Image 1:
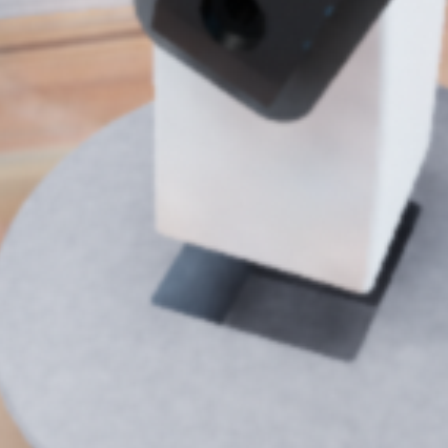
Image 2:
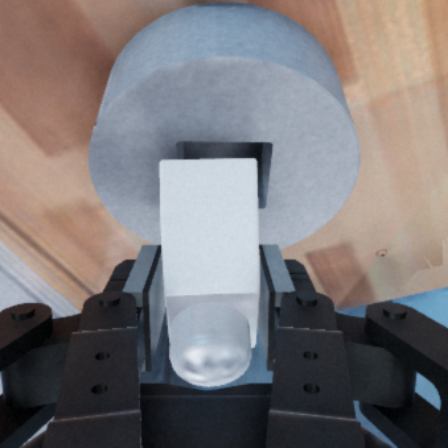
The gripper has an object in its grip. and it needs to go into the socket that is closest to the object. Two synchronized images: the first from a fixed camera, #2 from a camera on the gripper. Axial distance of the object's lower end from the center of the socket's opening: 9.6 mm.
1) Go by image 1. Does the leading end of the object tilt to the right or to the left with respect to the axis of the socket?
left

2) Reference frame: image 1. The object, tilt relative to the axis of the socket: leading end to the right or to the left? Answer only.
left

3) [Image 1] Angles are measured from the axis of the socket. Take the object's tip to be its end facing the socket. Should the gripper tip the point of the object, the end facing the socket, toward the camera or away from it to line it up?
Toward the camera

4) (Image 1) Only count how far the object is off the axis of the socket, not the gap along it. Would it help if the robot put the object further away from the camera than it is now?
No

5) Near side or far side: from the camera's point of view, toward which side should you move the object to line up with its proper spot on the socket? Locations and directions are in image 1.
Near side
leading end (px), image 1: [296, 187]
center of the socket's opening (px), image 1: [288, 252]
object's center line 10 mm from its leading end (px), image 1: [299, 139]
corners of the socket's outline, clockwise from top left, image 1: [235, 163], [423, 204], [354, 364], [147, 303]
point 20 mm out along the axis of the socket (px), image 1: [281, 158]
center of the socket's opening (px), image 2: [223, 177]
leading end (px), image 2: [209, 195]
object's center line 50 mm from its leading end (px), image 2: [209, 303]
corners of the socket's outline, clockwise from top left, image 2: [176, 141], [273, 142], [265, 208], [180, 208]
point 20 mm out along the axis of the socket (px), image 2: [224, 215]
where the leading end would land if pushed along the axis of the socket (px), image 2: [209, 177]
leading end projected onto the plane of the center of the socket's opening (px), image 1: [298, 230]
